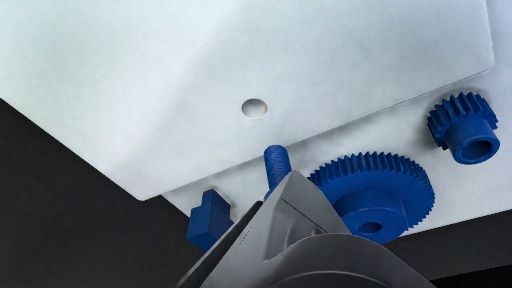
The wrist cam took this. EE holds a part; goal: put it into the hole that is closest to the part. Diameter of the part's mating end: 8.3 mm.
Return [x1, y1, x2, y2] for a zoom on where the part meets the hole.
[220, 80, 350, 210]
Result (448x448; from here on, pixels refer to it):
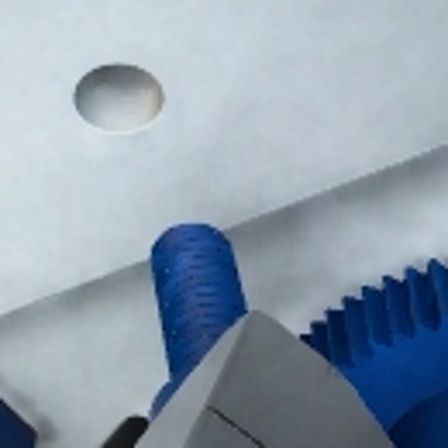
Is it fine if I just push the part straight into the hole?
No. Swing the part's back end 6° to the left and 6° further from the camera, pivoting on its leading end. Move the part 0.0074 m to the left and 0.0087 m nearer to the camera. Then guide it straight in.
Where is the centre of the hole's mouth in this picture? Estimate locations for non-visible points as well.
(118,100)
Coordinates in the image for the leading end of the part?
(191,253)
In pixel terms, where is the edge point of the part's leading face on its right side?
(233,251)
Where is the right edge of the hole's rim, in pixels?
(163,100)
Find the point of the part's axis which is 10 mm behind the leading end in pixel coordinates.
(204,324)
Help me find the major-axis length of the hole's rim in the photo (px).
88
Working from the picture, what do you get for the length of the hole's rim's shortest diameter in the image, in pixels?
67
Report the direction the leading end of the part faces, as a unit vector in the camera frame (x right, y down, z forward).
[-0.09, -0.64, 0.76]
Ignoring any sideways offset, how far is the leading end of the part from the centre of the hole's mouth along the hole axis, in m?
0.0133 m
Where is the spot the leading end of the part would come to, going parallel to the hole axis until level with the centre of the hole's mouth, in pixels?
(189,162)
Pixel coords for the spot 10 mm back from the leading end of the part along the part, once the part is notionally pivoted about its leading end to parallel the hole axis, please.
(193,331)
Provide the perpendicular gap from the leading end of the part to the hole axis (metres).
0.0114
